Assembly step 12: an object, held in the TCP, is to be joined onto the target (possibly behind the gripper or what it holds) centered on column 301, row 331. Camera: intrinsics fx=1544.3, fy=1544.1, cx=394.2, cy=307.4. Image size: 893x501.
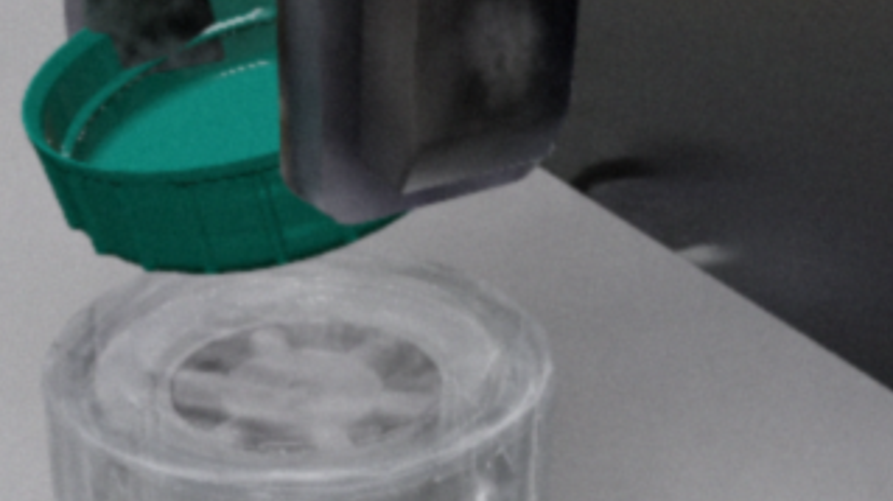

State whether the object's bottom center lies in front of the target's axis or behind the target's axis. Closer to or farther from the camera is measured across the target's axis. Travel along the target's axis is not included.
Behind

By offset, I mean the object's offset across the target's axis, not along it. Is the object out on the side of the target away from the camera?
Yes

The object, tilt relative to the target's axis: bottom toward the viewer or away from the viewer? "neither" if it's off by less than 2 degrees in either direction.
Away

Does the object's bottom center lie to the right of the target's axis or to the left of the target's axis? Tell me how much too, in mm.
1.9 mm left

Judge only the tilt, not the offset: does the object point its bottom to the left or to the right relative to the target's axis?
Right

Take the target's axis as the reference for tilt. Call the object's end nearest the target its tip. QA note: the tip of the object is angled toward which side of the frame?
Right
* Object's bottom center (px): (277, 161)
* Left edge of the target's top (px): (92, 335)
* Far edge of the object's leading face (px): (271, 66)
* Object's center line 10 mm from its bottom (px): (250, 66)
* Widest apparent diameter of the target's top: 412 px
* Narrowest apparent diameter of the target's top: 197 px
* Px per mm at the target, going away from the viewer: 5.2
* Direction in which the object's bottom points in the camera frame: [0.20, 0.79, 0.58]
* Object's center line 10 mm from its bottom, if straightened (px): (275, 57)
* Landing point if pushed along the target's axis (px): (280, 286)
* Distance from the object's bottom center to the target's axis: 9.4 mm
